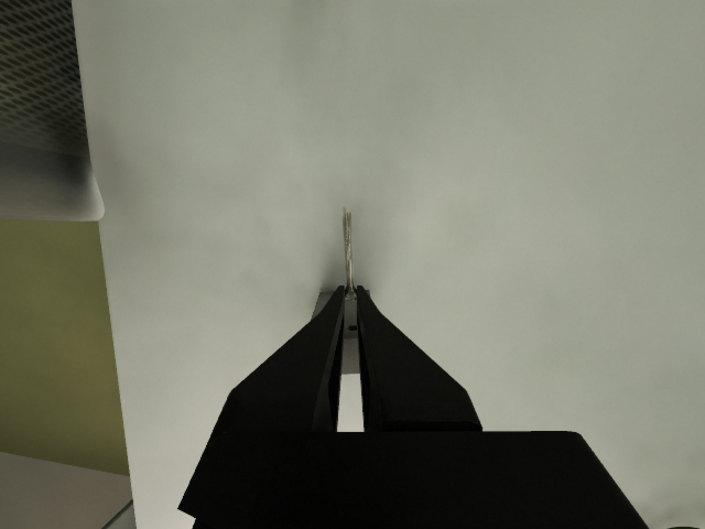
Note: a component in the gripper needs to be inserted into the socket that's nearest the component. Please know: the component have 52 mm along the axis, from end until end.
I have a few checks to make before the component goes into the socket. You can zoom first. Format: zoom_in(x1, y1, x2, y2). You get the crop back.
zoom_in(300, 230, 420, 350)
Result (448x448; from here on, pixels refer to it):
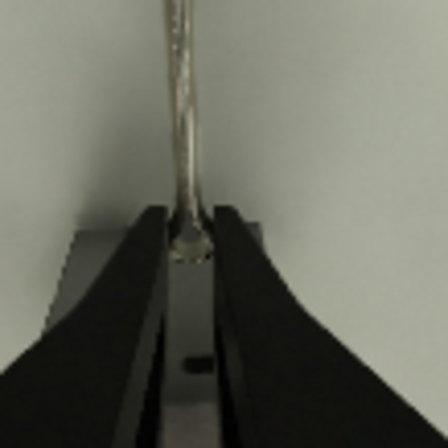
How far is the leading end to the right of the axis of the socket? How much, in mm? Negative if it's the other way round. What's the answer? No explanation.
-2
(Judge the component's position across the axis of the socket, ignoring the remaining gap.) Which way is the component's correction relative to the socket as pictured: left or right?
Right
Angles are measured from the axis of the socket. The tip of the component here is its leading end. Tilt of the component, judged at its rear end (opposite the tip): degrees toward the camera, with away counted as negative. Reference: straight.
14°
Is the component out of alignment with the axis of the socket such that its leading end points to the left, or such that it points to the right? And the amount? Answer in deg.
1 degree left
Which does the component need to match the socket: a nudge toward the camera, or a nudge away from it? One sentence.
It needs a nudge away from the camera.
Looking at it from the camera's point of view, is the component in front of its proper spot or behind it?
front
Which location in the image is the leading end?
[191, 259]
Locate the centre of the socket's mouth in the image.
[209, 363]
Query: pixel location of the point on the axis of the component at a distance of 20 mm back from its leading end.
[186, 148]
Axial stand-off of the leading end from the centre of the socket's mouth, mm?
19 mm
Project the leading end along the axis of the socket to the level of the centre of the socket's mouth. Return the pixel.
[198, 370]
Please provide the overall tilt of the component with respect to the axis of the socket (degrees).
14
